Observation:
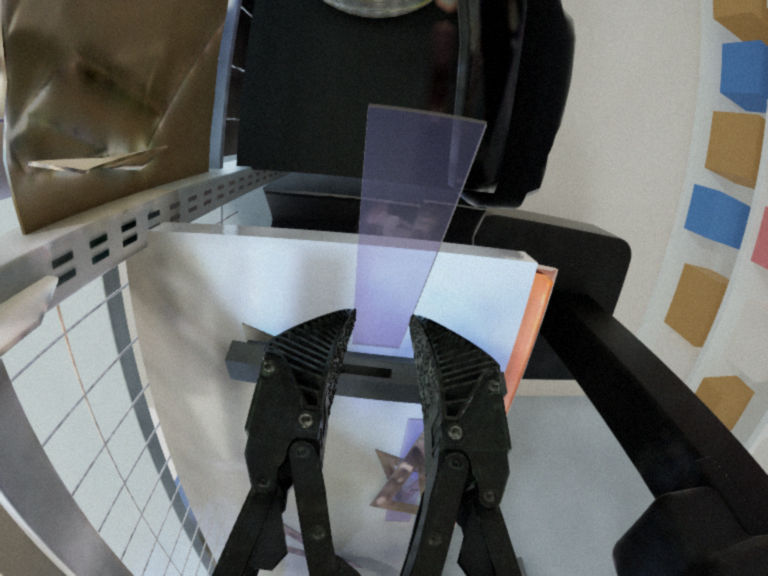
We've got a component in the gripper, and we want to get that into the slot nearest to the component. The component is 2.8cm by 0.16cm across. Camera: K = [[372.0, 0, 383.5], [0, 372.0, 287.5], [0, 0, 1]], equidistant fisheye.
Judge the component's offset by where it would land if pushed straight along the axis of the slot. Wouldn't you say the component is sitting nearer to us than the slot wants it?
No
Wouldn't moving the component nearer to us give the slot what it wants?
Yes
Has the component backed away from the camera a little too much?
Yes
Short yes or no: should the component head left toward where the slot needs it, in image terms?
Yes
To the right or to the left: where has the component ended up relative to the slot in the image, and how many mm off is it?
To the right, 4 mm
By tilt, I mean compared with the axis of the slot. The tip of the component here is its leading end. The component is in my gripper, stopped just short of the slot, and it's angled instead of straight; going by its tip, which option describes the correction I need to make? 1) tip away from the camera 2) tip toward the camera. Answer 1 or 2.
2
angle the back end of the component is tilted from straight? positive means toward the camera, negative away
+19°
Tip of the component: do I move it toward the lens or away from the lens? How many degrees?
Toward the lens, 19°
